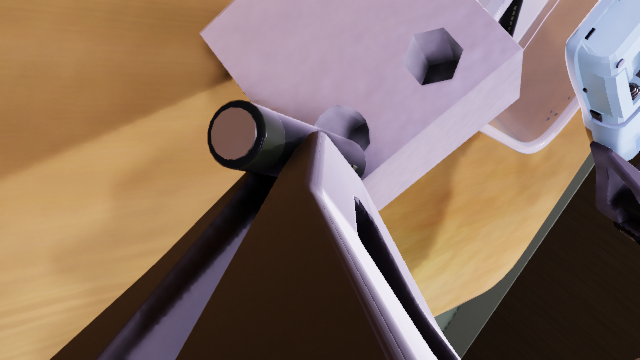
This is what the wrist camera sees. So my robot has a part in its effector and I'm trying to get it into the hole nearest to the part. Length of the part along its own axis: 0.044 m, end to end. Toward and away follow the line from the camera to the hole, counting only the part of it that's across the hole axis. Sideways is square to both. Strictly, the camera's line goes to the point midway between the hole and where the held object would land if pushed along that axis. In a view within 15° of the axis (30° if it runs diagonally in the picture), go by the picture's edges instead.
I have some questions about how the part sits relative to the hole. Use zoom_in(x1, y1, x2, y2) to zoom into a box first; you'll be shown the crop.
zoom_in(230, 70, 440, 280)
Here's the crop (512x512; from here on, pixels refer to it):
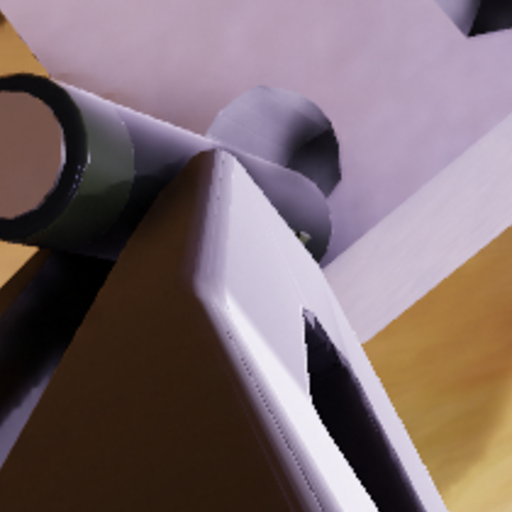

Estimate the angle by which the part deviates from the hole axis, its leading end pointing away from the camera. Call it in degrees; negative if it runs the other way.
-6.7

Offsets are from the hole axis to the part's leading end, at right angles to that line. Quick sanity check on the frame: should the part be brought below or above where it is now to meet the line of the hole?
Above

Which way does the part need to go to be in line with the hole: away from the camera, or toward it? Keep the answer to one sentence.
It needs to go away from the camera.

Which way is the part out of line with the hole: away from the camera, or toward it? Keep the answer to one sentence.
It is out of line toward the camera.

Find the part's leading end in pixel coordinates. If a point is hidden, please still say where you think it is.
[284, 230]

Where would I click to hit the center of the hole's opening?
[270, 158]

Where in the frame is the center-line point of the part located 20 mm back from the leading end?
[183, 202]

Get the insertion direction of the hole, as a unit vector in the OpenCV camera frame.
[0.31, 0.06, 0.95]

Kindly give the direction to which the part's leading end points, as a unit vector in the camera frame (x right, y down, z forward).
[0.42, 0.08, 0.90]

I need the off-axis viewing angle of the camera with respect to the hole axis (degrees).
17.9

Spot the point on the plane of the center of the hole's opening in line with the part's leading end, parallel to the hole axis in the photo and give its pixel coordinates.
[289, 231]
